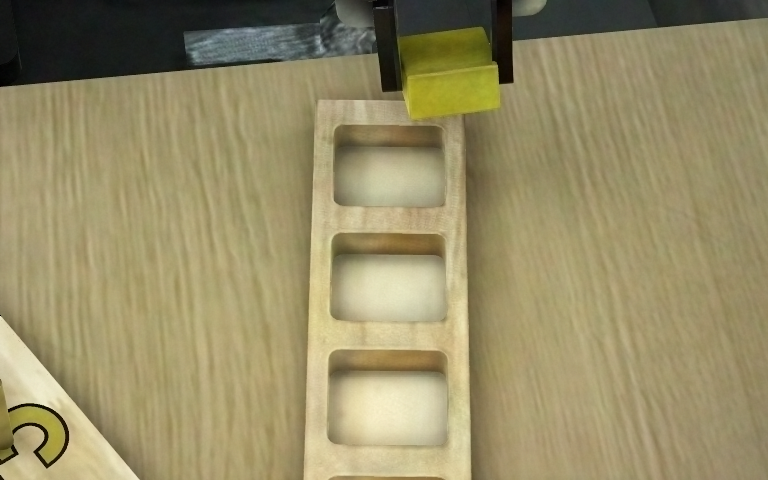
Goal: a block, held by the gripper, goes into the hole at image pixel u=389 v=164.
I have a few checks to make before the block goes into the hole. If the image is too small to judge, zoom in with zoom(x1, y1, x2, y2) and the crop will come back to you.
zoom(280, 0, 680, 400)
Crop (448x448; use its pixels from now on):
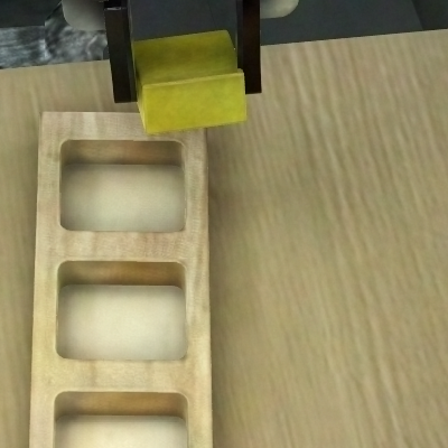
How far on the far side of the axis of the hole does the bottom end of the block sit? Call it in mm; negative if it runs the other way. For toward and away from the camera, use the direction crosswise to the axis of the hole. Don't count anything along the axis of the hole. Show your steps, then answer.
Bottom at [189, 106], hole at [122, 184]
Gap along the axis ≈ 27.6 mm
Pushed straight in, it lands at [187, 166]
Its miss has a component of 19.5 px further from the camera
Scale that way ≈ 2.36 px/mm
Offset = 19.5 / 2.36 = 8.3 mm
=> 8.3
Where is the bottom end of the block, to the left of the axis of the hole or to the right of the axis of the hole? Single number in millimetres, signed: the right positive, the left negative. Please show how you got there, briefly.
Bottom at [189, 106], hole at [122, 184]
Gap along the axis ≈ 27.6 mm
Pushed straight in, it lands at [187, 166]
Its miss has a component of 64.5 px to the right
Scale that way ≈ 3.16 px/mm
Offset = 64.5 / 3.16 = 20.4 mm
=> 20.4
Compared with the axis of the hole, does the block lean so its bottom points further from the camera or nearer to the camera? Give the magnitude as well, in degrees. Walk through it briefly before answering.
If it were straight, the block would be seen about 43° from end-on
It's seen about 61° from end-on
Its back end leans 61 - 43 = 18° further from the camera, so its bottom points nearer to the camera
=> Nearer, 18°
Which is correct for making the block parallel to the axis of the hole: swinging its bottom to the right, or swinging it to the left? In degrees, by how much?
Left, 5°
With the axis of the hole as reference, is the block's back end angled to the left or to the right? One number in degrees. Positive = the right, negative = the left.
-5
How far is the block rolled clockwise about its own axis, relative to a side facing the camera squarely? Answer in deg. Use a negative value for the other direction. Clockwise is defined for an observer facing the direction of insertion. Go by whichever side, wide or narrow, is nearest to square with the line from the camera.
-7
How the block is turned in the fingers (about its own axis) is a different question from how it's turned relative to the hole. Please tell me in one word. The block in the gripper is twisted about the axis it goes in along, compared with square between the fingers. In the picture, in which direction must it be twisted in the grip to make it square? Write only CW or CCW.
CW
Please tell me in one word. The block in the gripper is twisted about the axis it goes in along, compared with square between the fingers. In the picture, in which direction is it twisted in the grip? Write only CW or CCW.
CCW
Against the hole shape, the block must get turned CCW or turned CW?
CW
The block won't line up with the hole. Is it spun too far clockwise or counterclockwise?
It's spun 9° too far counterclockwise.
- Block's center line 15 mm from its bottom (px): [186, 63]
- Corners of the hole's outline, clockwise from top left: [60, 138], [185, 140], [185, 232], [57, 230]
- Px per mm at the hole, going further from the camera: 2.4
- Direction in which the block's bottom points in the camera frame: [0.08, 0.85, 0.53]
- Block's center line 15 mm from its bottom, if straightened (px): [190, 72]
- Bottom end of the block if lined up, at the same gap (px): [122, 124]
